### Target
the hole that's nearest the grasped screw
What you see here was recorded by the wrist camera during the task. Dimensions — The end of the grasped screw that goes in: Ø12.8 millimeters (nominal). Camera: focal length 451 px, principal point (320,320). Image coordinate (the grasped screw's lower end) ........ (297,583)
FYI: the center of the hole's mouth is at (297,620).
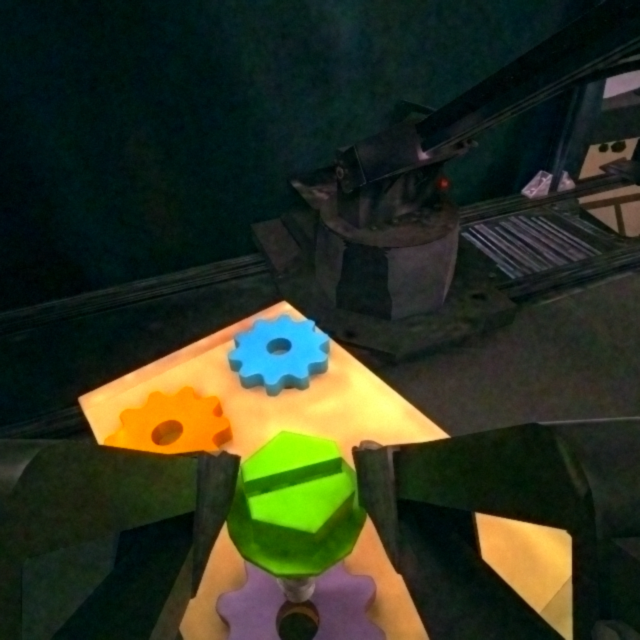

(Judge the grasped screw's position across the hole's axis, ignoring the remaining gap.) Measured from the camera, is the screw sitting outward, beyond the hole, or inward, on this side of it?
Outward

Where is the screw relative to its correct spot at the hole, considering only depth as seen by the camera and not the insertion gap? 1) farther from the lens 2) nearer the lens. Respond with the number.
1

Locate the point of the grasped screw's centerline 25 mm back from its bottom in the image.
(298,546)

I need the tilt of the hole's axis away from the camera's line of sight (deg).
18

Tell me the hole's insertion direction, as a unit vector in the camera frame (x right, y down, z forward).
[0.05, 0.77, 0.63]

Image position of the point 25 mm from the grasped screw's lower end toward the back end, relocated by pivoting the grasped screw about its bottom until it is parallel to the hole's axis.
(290,547)

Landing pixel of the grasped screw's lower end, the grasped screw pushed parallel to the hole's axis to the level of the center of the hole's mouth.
(299,591)

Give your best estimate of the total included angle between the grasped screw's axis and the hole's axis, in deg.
5
